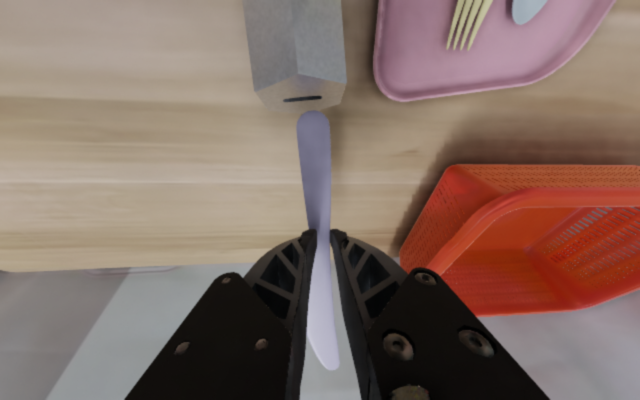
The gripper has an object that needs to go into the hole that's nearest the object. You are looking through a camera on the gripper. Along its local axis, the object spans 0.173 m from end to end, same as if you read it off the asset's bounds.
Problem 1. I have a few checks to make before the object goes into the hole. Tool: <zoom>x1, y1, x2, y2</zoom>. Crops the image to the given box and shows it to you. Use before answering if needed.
<zoom>200, 70, 400, 270</zoom>
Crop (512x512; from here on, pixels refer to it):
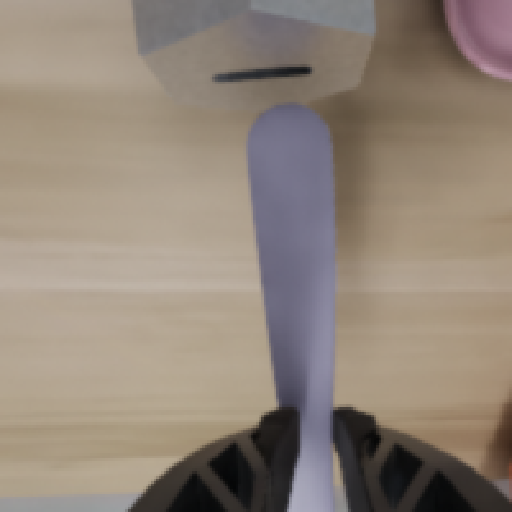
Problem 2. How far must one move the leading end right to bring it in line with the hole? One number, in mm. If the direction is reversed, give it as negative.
-5
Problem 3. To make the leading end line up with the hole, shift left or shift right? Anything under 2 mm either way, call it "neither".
Left
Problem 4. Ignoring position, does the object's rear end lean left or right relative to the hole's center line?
Left
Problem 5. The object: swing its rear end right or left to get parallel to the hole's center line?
Right
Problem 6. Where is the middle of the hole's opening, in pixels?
(262, 73)
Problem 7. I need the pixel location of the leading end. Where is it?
(288, 104)
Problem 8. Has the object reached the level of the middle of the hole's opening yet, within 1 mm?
No
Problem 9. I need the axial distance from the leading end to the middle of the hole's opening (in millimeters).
6 mm
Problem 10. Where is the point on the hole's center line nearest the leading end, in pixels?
(265, 103)
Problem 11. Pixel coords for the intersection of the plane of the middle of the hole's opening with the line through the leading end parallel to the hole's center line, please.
(285, 75)
